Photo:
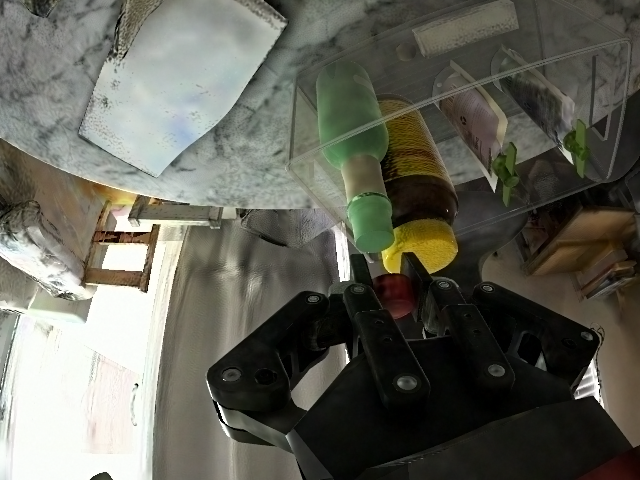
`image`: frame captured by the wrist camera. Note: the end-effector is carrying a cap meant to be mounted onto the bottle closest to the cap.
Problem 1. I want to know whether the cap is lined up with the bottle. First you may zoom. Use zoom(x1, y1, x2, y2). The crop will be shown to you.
zoom(310, 180, 450, 320)
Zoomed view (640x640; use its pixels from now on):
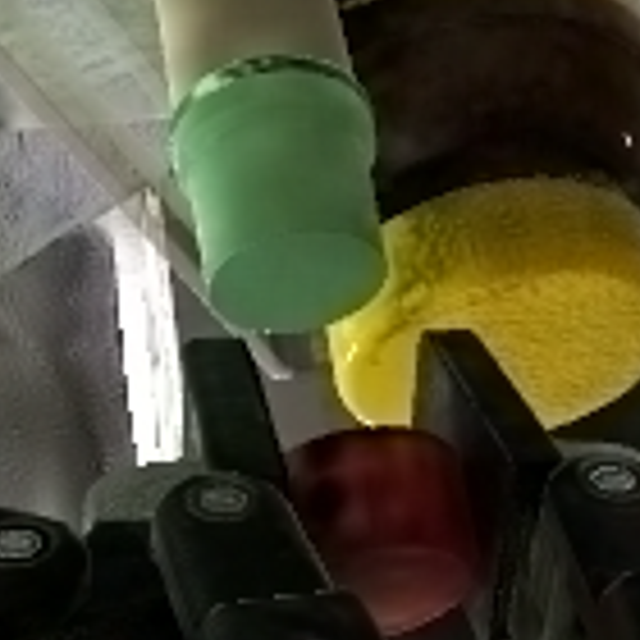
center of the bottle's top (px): (298, 284)
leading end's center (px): (352, 486)
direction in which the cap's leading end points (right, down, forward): [-0.04, -0.76, 0.64]

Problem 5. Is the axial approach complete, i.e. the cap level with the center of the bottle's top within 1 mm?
no
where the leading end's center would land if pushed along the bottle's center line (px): (317, 282)

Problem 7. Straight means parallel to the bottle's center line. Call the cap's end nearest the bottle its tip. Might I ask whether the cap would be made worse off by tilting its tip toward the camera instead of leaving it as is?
No

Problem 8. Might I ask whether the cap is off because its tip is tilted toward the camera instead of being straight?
No

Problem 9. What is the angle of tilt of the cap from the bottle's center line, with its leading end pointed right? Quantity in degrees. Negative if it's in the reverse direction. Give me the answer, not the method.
-1.0
